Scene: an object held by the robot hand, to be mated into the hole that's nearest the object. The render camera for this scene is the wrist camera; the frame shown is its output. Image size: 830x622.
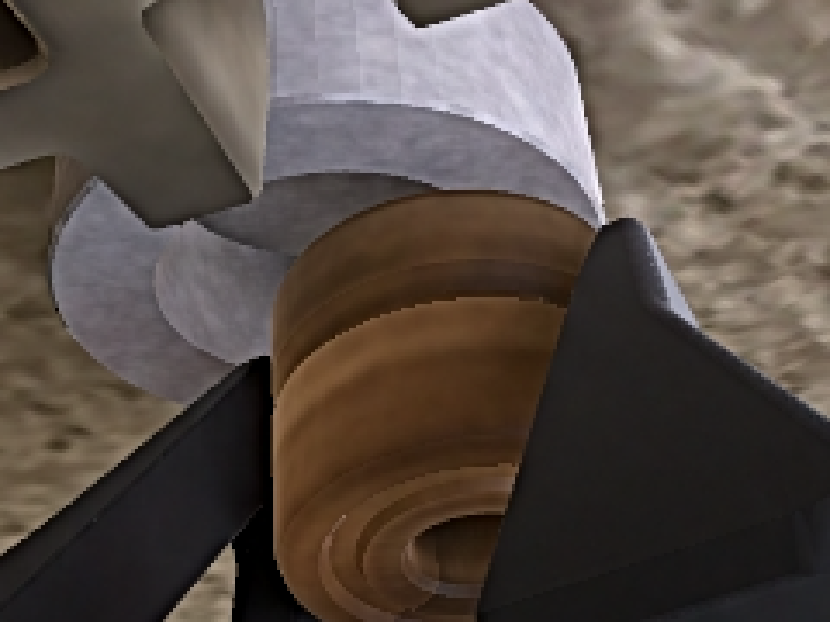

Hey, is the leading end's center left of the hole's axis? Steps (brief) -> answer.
Leading end at (450, 302), hole at (332, 281)
Gap along the axis ≈ 7.2 mm
Pushed straight in, it lands at (443, 239)
Its miss has a component of 114.1 px right
Scale that way ≈ 10.27 px/mm
Offset = 114.1 / 10.27 = 11.1 mm
=> No

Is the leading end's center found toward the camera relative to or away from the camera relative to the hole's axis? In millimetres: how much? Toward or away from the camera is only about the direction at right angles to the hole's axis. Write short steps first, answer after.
Leading end at (450, 302), hole at (332, 281)
Gap along the axis ≈ 7.2 mm
Pushed straight in, it lands at (443, 239)
Its miss has a component of 31.5 px toward the camera
Scale that way ≈ 5.99 px/mm
Offset = 31.5 / 5.99 = 5.3 mm
=> Toward, 5.3 mm

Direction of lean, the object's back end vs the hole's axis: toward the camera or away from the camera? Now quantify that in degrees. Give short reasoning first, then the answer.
If it were straight, the object would be seen about 56° from end-on
It's seen about 52° from end-on
Its back end leans 56 - 52 = 4° toward the camera, so its leading end points away from the camera
=> Toward, 4 degrees

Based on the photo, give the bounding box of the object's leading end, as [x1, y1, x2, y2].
[272, 181, 626, 408]

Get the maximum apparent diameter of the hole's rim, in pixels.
354 px

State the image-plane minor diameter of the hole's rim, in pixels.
203 px

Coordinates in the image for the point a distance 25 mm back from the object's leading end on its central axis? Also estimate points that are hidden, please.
(478, 543)

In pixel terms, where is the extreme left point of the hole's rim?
(156, 297)

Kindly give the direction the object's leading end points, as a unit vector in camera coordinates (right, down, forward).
[-0.08, -0.67, 0.74]

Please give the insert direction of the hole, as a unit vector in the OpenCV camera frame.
[-0.09, -0.72, 0.68]
